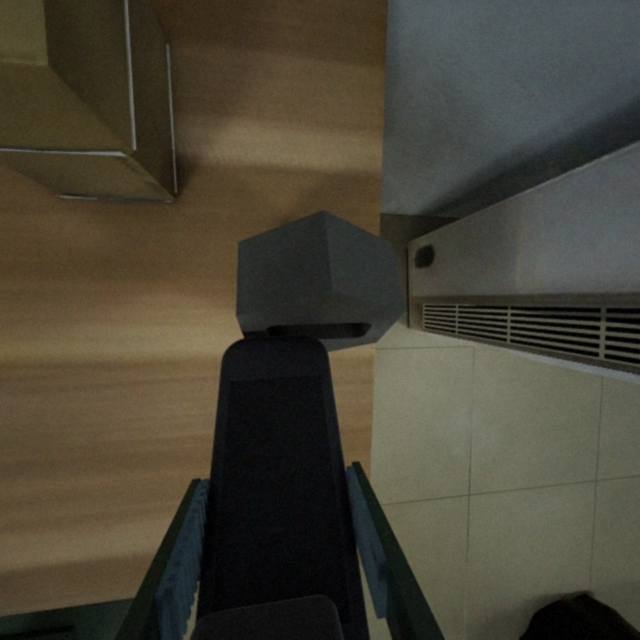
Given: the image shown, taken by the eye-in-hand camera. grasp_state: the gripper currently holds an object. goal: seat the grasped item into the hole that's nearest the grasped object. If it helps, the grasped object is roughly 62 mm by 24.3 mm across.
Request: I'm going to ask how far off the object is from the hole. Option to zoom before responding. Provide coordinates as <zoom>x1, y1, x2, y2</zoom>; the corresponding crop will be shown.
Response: <zoom>50, 260, 400, 610</zoom>
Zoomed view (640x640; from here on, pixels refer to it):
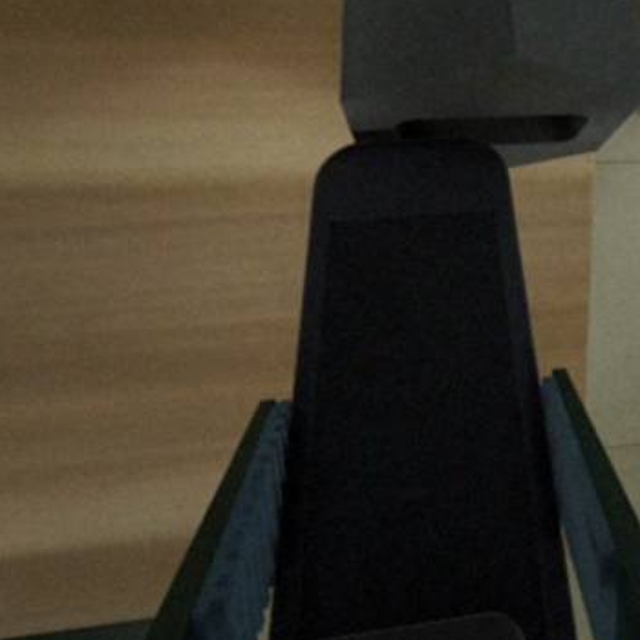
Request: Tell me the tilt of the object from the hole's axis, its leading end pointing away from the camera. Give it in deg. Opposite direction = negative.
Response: 13.4
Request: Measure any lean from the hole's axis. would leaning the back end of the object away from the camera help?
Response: yes
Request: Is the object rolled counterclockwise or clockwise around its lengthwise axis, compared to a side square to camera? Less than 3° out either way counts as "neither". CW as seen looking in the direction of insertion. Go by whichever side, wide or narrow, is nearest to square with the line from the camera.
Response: neither
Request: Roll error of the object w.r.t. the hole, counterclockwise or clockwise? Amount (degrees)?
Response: counterclockwise, 1.5°
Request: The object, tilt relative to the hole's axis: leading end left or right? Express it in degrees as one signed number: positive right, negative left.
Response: -1.1
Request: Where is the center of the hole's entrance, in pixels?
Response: (491, 132)
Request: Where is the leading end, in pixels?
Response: (413, 150)
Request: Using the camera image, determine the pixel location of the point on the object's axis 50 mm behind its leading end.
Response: (417, 298)
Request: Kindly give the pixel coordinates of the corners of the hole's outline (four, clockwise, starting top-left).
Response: (393, 119), (594, 113), (572, 142), (397, 148)
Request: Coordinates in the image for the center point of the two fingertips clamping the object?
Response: (420, 428)
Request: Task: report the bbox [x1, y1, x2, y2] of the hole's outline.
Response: [393, 113, 594, 148]
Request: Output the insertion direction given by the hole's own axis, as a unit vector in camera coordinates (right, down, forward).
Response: [-0.08, -0.92, 0.38]
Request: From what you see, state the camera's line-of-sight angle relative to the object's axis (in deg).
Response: 58.1°
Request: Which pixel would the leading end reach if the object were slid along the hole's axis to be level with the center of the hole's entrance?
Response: (413, 136)
